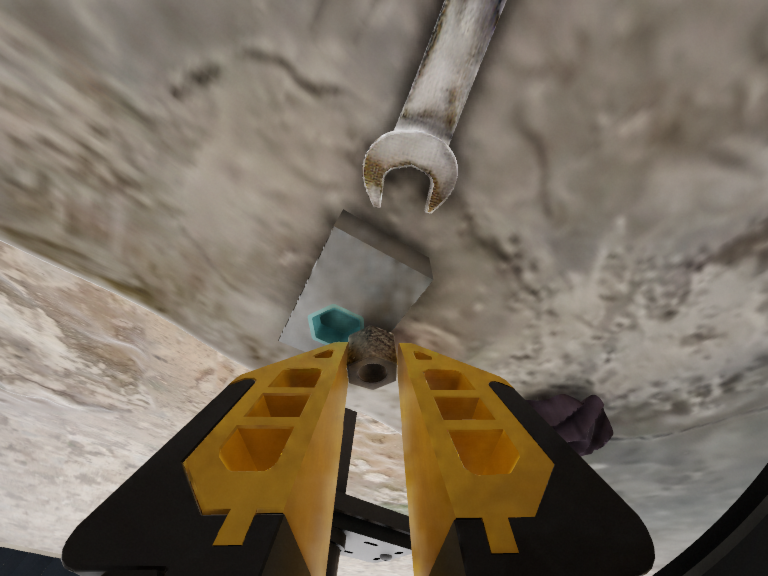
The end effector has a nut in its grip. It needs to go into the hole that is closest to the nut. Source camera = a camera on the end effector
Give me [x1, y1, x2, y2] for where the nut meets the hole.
[260, 220, 470, 430]
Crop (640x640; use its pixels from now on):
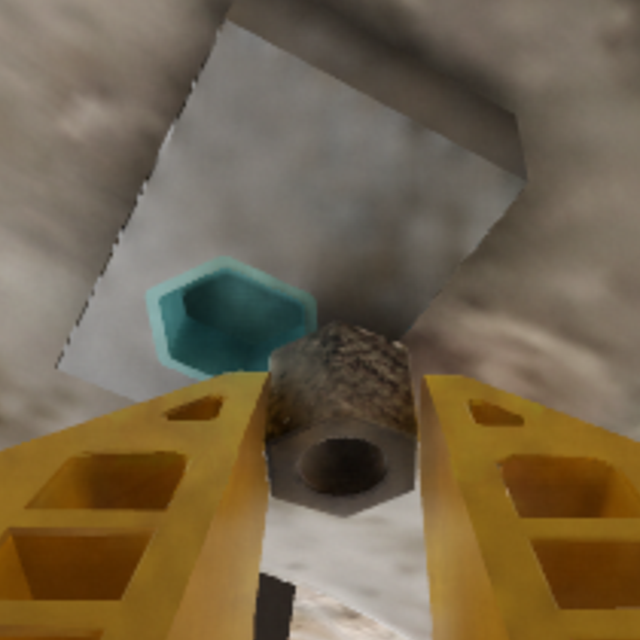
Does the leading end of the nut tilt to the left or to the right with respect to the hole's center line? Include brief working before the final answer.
Leading end at (340, 377)
10 mm back along its center line: (342, 440)
If it were straight, that would be at (332, 439)
The difference has a component of 9.5 px to the right
At about 8.45 px/mm, that's 9.5 / 8.45 = 1.1 mm
Its back end leans asin(1.1 / 10) = 6° that way, so its leading end points to the left
Answer: left
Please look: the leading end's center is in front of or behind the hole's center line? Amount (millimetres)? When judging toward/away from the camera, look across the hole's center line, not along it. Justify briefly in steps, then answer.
Leading end at (340, 377), hole at (234, 331)
Gap along the axis ≈ 2.9 mm
Pushed straight in, it lands at (342, 361)
Its miss has a component of 10.1 px away from the viewer
Scale that way ≈ 5.58 px/mm
Offset = 10.1 / 5.58 = 1.8 mm
Answer: 1.8 mm behind
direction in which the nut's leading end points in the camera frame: [-0.06, -0.57, 0.82]
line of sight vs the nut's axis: 46°
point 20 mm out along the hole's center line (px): (197, 458)
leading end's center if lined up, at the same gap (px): (229, 346)
